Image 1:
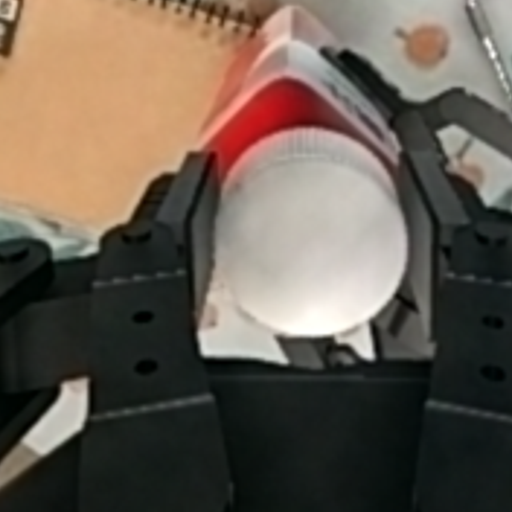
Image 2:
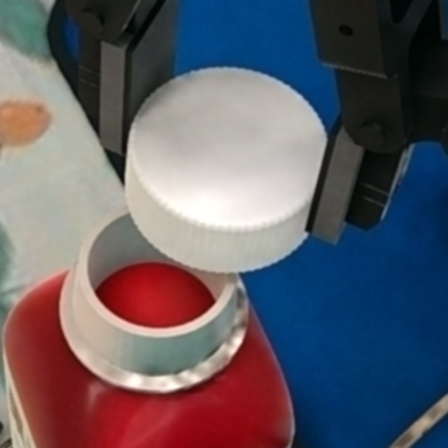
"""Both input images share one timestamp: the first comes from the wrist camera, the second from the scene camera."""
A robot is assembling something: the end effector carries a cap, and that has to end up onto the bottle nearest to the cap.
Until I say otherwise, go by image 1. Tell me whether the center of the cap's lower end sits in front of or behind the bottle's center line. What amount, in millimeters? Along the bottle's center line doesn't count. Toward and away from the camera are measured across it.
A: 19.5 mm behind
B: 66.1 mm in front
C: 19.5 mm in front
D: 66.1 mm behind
C
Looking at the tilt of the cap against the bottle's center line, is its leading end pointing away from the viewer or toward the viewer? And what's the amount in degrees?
away, 1.1°
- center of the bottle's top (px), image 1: (286, 275)
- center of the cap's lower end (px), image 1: (308, 213)
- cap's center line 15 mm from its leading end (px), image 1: (309, 245)
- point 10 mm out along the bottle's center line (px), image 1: (286, 299)
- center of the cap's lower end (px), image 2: (222, 190)
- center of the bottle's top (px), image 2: (157, 266)
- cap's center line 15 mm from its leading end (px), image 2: (228, 148)
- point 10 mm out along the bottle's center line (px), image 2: (159, 241)
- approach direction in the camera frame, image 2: [-0.04, 0.50, 0.86]
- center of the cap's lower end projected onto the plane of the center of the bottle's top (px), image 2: (220, 206)
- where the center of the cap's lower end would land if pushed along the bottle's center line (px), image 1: (308, 201)
